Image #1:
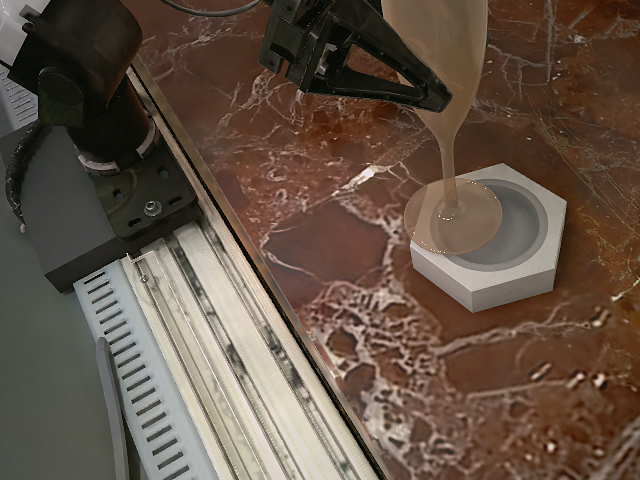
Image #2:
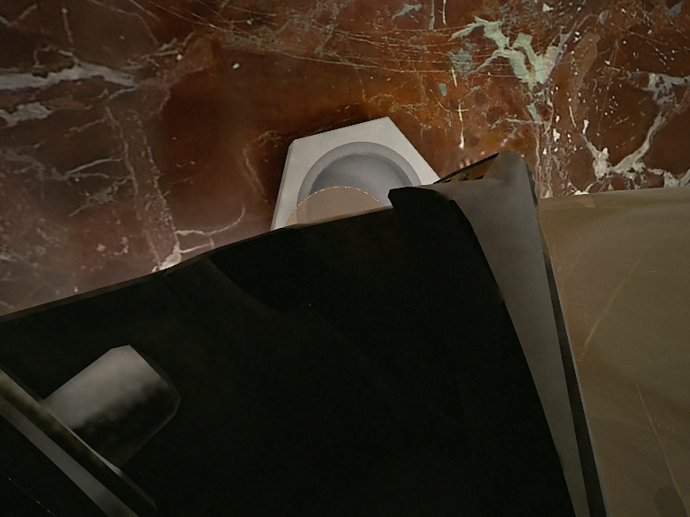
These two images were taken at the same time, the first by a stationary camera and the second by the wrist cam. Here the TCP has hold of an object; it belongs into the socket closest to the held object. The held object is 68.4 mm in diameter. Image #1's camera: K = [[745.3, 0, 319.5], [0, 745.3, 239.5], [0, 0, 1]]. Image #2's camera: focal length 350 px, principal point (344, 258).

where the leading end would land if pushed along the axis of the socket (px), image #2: (339, 244)
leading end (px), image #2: (341, 245)
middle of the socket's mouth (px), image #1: (488, 223)
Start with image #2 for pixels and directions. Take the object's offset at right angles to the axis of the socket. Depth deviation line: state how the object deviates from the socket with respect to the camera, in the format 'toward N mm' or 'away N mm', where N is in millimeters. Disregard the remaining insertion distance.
toward 9 mm
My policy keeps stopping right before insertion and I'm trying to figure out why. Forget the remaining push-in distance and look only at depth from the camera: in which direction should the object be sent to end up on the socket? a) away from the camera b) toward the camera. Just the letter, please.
a
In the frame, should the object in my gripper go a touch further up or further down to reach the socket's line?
up
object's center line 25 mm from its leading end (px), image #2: (352, 251)
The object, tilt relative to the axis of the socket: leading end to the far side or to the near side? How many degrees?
1 deg to the far side
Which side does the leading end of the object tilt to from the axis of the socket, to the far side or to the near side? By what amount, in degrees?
1 deg to the far side
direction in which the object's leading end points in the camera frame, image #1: [0.19, 0.60, 0.78]
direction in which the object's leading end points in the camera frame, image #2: [-0.23, -0.16, 0.96]
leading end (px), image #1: (452, 216)
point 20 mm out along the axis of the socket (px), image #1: (487, 205)
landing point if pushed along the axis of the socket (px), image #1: (452, 221)
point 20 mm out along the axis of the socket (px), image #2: (375, 213)
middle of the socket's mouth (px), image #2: (364, 212)
